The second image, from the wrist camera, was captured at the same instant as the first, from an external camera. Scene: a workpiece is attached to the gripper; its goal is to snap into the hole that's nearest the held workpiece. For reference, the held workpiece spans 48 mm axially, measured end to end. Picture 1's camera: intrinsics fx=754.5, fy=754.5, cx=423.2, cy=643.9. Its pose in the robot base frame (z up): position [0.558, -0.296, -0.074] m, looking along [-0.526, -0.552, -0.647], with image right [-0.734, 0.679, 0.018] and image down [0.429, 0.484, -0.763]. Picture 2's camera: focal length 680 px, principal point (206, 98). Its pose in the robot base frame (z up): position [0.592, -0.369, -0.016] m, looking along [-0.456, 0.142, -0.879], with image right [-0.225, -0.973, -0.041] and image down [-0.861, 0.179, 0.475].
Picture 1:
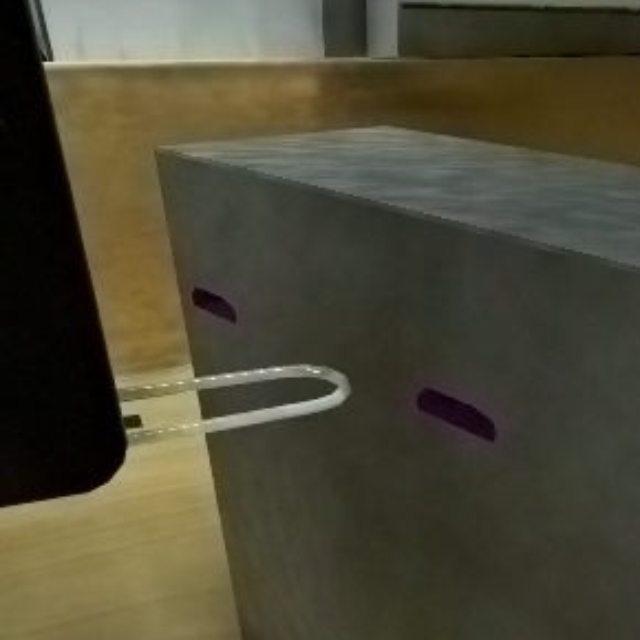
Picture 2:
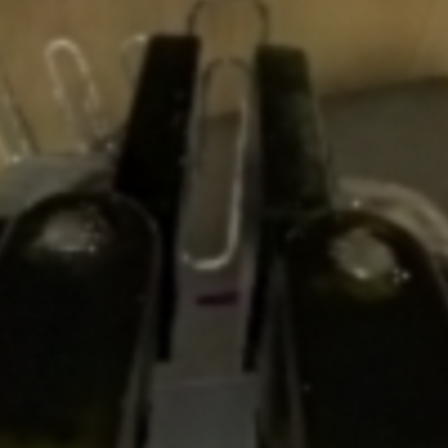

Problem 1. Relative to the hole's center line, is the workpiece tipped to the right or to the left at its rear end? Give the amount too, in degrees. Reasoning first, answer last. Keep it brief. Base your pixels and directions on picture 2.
Leading end at (202, 267)
30 mm back along its center line: (217, 106)
If it were straight, that would be at (154, 109)
The difference has a component of 61.7 px to the right
At about 7.06 px/mm, that's 61.7 / 7.06 = 8.7 mm
Its rear end leans asin(8.7 / 30) = 17° that way, so its leading end points to the left
So: 17° right
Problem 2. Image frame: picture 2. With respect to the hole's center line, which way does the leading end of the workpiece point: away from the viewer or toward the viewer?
away
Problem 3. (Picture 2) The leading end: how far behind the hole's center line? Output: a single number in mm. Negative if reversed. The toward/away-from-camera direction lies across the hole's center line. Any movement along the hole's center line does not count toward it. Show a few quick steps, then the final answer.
Picture 2: leading end at (202, 267), hole at (227, 298)
Picture 1: leading end at (348, 379), hole at (454, 412)
Let g be the gap along the axis, d the offset away from picture 2's camera, and s the offset to the right in picture 2
s ≈ -2.5 mm
In picture 2 it looks 5.7 mm out along the axis: 0.73 g + 0.69 d + 0.01 s = 5.7
In picture 1 it looks -5.7 mm across the axis (down is positive): 0.95 d - 0.31 s = -5.7
Solving: g = 14.3 mm, d = -6.8 mm
So: -6.8
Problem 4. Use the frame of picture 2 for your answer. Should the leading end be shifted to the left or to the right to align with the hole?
right
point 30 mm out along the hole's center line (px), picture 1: (196, 509)
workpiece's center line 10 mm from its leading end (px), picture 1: (234, 398)
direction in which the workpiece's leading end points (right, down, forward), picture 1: [0.90, -0.27, 0.34]
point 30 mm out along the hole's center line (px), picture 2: (187, 163)
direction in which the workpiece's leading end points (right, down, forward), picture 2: [-0.08, 0.88, 0.48]
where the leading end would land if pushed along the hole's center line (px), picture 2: (221, 330)
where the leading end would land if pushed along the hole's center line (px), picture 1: (464, 343)
